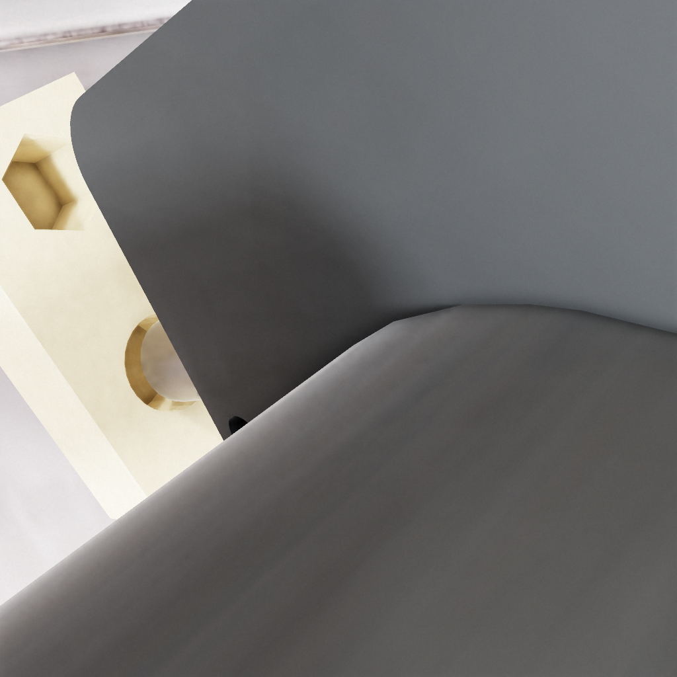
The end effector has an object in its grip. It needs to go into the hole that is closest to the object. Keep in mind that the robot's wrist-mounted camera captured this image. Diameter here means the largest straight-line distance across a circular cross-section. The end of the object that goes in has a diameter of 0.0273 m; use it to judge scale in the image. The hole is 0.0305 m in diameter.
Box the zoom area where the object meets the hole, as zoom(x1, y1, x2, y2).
zoom(60, 250, 280, 470)
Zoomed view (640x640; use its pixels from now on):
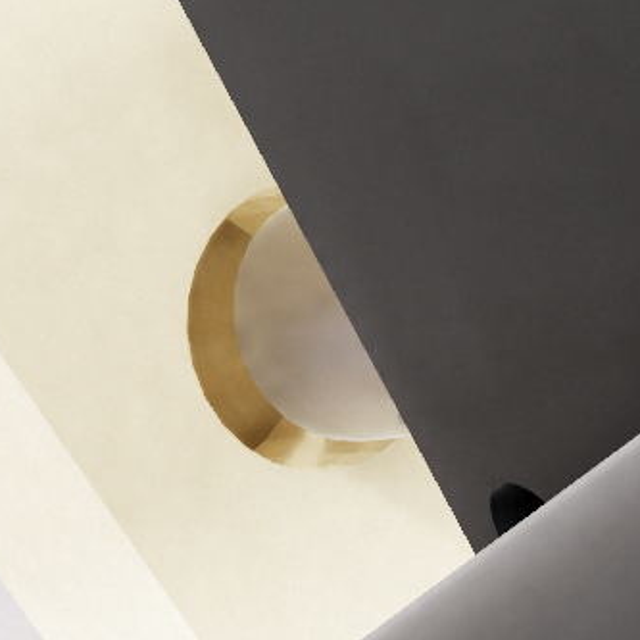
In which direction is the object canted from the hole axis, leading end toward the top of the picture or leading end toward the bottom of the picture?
down
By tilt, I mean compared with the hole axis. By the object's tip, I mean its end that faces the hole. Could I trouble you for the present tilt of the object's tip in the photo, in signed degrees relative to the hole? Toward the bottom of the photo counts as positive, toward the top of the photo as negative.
+3°
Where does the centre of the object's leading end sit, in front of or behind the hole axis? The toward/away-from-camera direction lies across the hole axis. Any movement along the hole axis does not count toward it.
behind
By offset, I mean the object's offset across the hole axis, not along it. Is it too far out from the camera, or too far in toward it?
Too far out from the camera, 2 mm.
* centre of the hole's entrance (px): [318, 325]
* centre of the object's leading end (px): [339, 316]
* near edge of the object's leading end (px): [227, 330]
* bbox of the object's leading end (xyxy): [226, 193, 445, 442]
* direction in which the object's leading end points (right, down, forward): [-0.67, 0.14, 0.73]
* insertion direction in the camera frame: [-0.69, 0.09, 0.72]
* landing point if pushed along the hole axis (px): [331, 317]
